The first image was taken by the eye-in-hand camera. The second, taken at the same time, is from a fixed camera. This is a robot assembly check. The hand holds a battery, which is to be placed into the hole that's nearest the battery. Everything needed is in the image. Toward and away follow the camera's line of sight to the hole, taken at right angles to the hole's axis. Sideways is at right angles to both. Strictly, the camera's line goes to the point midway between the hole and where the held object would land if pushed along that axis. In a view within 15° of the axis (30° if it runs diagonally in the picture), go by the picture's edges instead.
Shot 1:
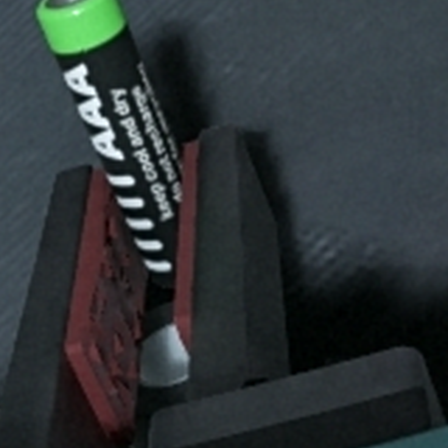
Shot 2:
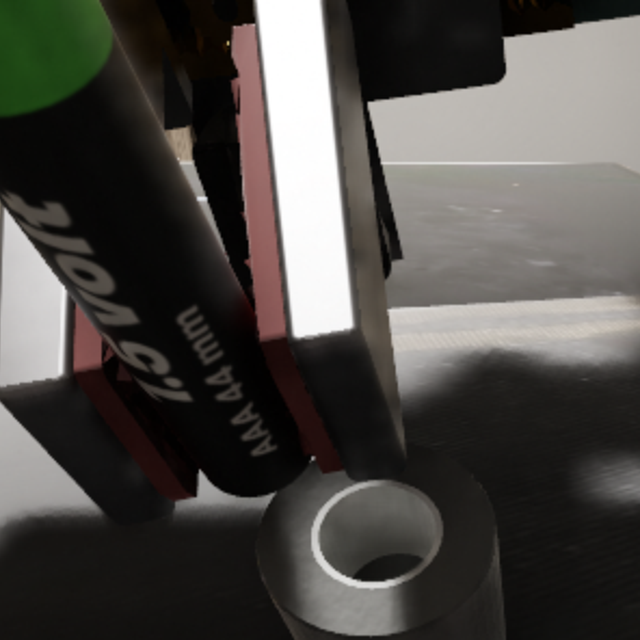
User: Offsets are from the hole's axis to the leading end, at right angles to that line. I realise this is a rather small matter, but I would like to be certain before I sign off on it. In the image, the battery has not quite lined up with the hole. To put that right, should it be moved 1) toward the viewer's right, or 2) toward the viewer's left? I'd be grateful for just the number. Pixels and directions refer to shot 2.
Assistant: 1

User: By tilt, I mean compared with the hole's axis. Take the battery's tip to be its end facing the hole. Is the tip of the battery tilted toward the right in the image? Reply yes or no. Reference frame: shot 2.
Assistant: yes

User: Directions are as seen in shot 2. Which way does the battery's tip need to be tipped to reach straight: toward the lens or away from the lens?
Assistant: Toward the lens, by 4°.
